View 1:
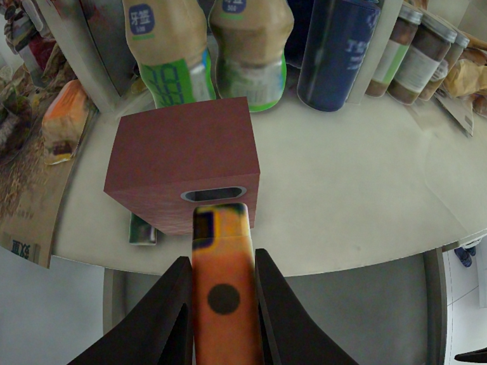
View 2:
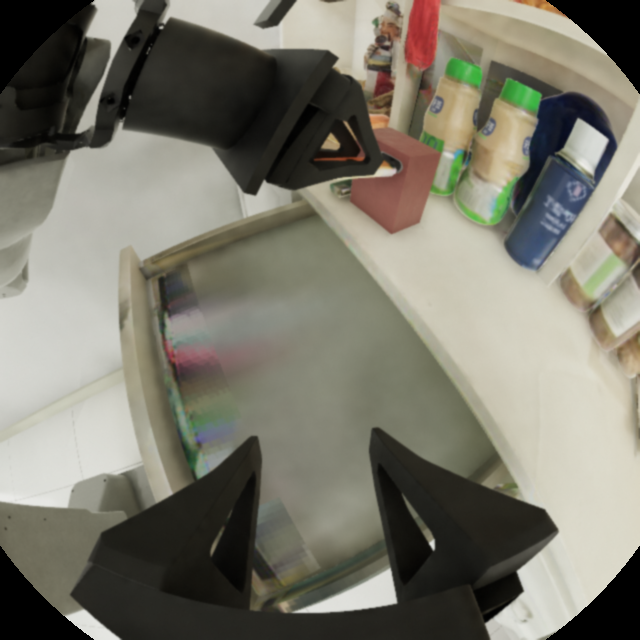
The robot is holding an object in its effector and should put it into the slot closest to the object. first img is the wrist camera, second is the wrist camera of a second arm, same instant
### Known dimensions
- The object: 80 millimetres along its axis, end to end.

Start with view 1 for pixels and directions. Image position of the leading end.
(220, 208)
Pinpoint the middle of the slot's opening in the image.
(213, 194)
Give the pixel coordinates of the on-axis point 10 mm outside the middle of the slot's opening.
(215, 218)
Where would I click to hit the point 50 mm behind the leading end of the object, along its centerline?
(228, 337)
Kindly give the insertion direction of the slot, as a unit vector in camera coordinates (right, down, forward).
[-0.11, -0.89, 0.44]
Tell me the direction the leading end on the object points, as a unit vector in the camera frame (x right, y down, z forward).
[-0.09, -0.81, 0.58]
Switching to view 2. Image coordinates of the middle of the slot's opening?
(390, 162)
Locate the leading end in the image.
(386, 166)
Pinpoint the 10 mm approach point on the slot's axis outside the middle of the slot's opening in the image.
(381, 163)
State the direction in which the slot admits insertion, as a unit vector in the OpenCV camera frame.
[0.83, -0.46, 0.30]
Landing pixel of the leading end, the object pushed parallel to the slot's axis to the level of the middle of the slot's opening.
(391, 165)
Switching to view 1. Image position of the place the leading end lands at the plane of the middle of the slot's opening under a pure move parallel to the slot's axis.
(219, 196)
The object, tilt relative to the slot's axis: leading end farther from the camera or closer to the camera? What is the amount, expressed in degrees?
Farther, 9°
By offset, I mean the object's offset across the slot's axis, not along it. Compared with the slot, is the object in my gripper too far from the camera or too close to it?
It's too far from the camera.
